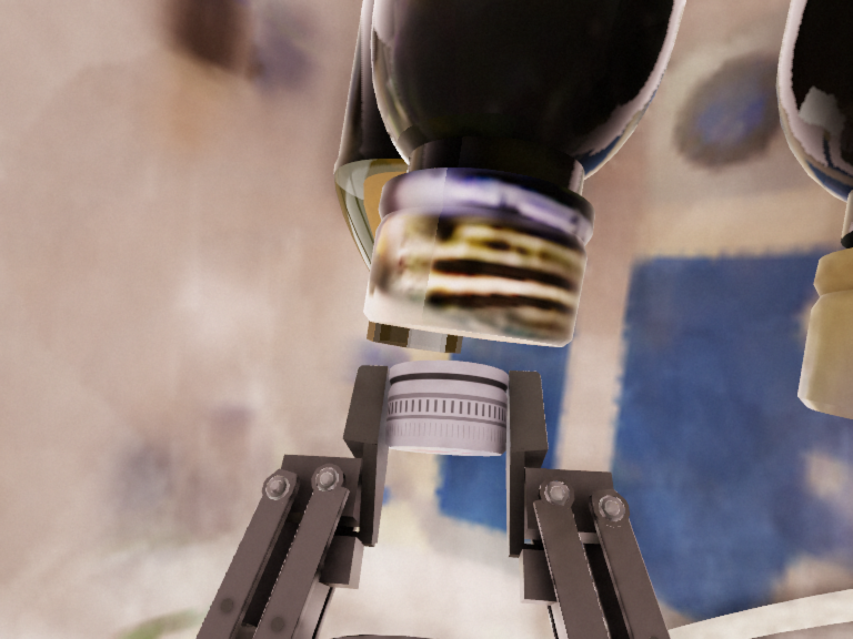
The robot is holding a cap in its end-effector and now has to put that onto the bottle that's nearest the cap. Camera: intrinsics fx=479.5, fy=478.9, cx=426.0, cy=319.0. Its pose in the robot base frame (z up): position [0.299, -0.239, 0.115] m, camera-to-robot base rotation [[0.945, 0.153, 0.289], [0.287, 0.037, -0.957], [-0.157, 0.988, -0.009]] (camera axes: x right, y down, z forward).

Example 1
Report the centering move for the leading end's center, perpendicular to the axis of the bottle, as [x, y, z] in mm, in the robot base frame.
[-9.1, -3.5, 0.0]
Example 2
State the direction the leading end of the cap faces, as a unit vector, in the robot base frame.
[0.01, -0.32, -0.95]
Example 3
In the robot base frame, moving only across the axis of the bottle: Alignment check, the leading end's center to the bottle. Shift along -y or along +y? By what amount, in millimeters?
-y, 4 mm
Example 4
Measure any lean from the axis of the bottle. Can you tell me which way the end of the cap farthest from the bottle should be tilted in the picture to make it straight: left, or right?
Left
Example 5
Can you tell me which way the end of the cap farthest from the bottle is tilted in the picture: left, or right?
Right
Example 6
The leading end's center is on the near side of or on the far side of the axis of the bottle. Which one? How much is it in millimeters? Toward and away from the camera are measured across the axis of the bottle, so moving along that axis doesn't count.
Can't tell exactly from this view: probably between 7 mm to the near side and 11 mm to the far side. A closer look or another angle would help.
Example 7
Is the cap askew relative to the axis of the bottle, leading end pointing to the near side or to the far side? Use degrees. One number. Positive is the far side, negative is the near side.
18
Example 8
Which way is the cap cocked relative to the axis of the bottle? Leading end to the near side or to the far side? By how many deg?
far side, 18°
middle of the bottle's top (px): [413, 346]
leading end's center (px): [448, 374]
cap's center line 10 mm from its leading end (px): [446, 415]
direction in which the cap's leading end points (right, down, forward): [0.06, -0.95, 0.32]
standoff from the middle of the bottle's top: 5 mm
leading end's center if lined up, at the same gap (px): [409, 367]
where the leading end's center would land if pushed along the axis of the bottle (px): [452, 352]
